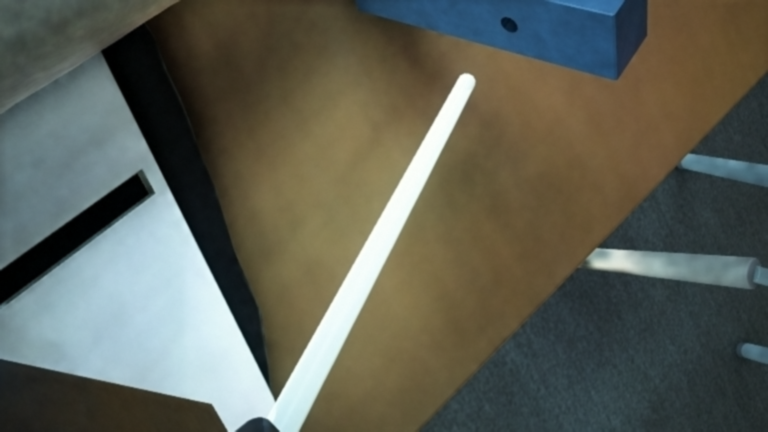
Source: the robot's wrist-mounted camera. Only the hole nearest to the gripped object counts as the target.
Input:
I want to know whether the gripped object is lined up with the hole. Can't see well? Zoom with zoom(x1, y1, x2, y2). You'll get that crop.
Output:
zoom(360, 0, 560, 200)
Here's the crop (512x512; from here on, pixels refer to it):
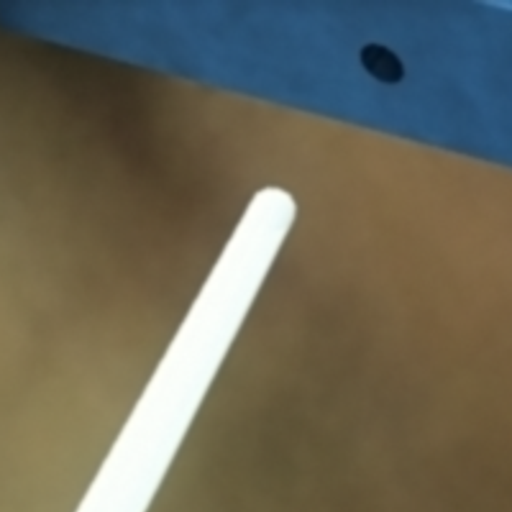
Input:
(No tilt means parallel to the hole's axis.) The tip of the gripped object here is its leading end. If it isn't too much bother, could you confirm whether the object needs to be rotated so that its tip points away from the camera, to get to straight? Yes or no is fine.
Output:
No
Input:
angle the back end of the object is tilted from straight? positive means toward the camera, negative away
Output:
+33°
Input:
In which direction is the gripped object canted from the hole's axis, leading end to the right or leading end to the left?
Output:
Left
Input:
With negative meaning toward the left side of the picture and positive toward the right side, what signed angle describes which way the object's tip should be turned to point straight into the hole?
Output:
+4°
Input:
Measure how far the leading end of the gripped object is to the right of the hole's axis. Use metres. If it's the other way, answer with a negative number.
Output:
0.0004
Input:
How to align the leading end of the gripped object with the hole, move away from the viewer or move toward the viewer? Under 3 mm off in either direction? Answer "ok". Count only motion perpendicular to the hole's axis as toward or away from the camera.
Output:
ok
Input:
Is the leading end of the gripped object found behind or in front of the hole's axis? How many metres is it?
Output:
Behind, 0.0003 m
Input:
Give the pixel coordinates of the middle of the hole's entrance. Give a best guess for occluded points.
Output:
[381, 63]
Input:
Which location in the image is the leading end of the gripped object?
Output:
[273, 209]
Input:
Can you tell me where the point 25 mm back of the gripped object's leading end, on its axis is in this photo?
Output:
[231, 288]
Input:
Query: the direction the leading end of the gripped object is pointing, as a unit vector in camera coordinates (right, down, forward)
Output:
[0.28, -0.51, 0.81]
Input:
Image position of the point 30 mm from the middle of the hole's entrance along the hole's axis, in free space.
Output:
[264, 216]
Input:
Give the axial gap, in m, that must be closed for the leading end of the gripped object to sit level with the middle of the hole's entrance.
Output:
0.0282 m
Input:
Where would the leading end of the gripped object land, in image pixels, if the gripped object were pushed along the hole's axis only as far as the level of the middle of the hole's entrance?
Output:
[383, 66]
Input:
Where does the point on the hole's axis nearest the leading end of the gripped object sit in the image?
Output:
[271, 207]
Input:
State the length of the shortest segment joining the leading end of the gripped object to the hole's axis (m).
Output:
0.0005 m
